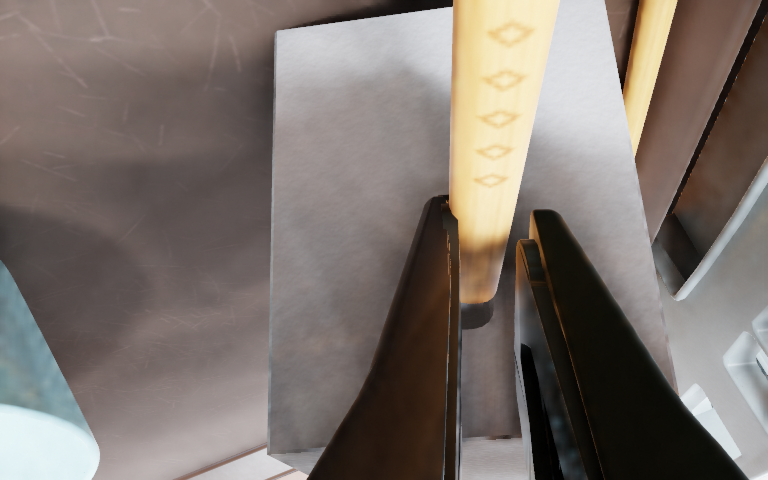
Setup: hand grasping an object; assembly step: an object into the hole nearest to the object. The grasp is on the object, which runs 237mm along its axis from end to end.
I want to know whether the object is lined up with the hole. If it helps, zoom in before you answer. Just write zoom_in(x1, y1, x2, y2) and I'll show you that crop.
zoom_in(400, 200, 550, 350)
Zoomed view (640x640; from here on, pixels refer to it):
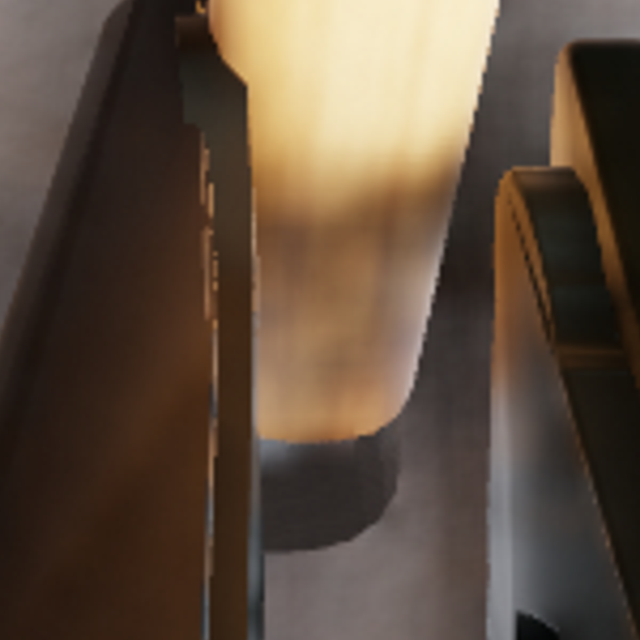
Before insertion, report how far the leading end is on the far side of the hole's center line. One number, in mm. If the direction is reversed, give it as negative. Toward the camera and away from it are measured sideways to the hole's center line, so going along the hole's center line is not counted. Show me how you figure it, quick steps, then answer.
Leading end at (307,355), hole at (282,439)
Gap along the axis ≈ 2.7 mm
Pushed straight in, it lands at (312,382)
Its miss has a component of 50.9 px away from the camera
Scale that way ≈ 27.4 px/mm
Offset = 50.9 / 27.4 = 1.9 mm
Answer: 1.9
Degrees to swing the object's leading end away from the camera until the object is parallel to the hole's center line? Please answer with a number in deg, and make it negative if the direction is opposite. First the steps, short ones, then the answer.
If it were straight, the object would be seen about 20° from end-on
It's seen about 20° from end-on
Its tail end leans 20 - 20 = 0°
Answer: 0
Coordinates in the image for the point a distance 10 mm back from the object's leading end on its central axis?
(320,247)
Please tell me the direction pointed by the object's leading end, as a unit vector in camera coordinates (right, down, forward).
[0.06, 0.39, 0.92]
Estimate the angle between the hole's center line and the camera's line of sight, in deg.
19
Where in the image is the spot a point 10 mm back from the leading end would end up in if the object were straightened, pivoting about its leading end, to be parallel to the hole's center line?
(289,246)
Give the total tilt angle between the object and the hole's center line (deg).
6
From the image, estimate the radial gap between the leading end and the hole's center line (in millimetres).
2.3
